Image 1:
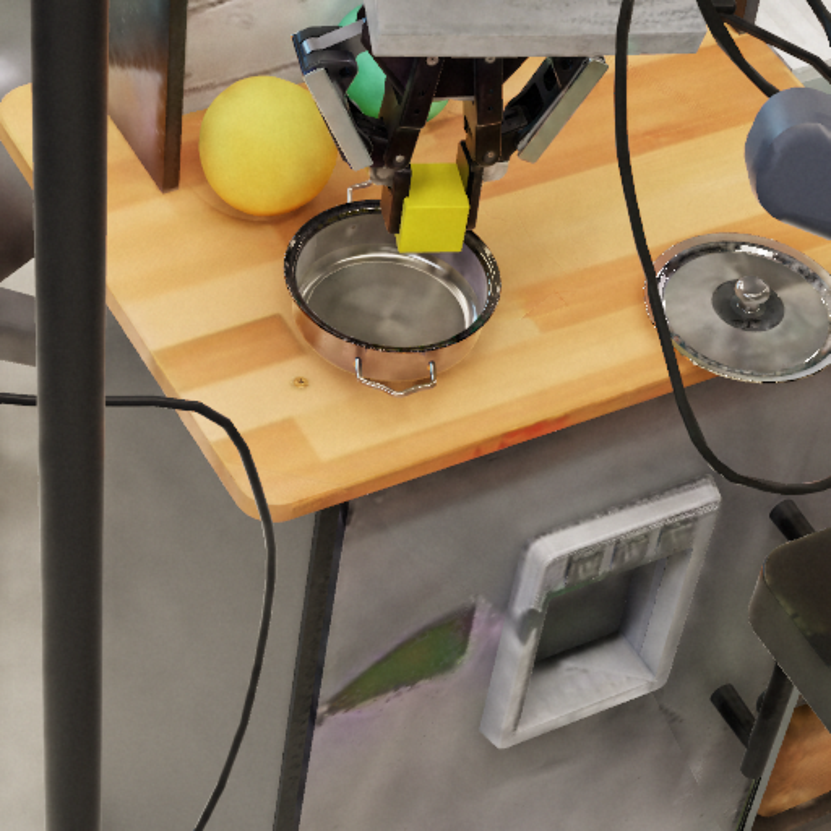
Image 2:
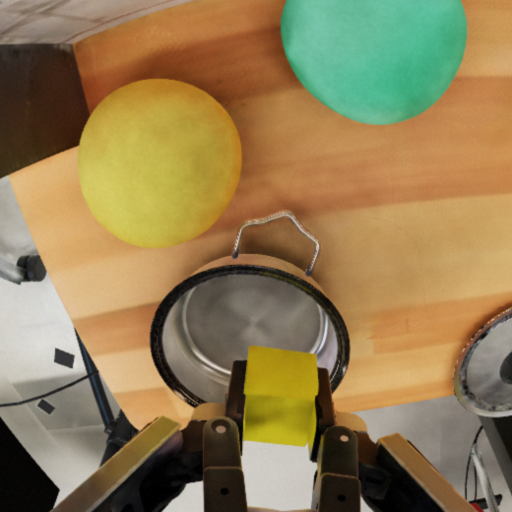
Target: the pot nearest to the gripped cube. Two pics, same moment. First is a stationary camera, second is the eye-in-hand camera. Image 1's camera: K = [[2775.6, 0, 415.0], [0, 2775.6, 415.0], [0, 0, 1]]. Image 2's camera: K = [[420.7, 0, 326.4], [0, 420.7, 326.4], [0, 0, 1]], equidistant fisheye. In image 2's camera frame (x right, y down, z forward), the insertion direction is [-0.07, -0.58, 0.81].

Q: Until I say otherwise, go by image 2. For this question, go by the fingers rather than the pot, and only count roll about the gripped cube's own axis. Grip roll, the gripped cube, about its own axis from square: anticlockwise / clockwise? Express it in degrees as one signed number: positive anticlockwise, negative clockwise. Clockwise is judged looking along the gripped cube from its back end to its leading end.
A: -3
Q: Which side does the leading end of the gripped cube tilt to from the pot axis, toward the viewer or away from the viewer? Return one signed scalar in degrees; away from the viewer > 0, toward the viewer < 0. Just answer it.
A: -1
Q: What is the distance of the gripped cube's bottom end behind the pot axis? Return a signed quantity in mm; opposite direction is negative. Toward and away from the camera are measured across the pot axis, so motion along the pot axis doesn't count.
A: -7.5
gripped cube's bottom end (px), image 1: (425, 230)
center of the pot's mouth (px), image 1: (393, 273)
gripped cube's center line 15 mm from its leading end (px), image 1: (429, 207)
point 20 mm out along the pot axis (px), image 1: (397, 242)
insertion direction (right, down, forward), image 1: [-0.12, 0.68, 0.72]
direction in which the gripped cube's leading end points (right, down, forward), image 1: [-0.12, 0.67, 0.73]
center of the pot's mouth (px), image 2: (248, 356)
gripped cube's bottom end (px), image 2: (278, 373)
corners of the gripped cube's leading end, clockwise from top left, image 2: (249, 343), (316, 352), (304, 399), (242, 391)
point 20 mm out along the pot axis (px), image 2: (245, 384)
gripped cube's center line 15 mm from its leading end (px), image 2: (277, 397)
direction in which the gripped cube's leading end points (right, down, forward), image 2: [-0.07, -0.59, 0.80]
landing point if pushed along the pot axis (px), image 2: (279, 347)
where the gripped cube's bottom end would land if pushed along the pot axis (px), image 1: (420, 260)
